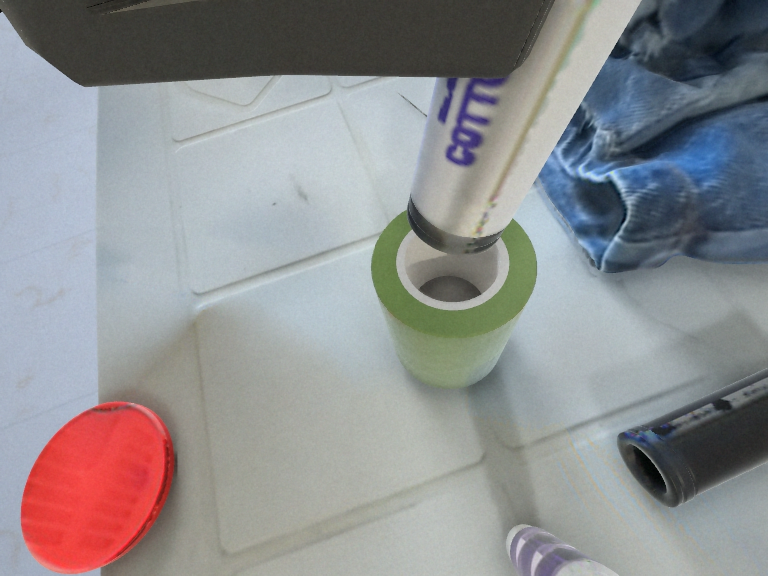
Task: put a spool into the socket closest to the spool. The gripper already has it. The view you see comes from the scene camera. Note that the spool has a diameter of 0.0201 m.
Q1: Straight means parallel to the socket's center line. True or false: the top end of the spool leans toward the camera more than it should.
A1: False
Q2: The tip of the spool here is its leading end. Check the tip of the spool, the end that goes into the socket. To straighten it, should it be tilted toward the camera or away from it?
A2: Away from it
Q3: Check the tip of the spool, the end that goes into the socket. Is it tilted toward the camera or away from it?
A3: Toward the camera
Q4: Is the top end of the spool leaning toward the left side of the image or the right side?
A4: Right side
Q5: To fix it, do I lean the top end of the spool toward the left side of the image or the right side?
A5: Left side
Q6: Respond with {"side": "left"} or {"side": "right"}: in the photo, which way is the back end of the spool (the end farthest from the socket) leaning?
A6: {"side": "right"}
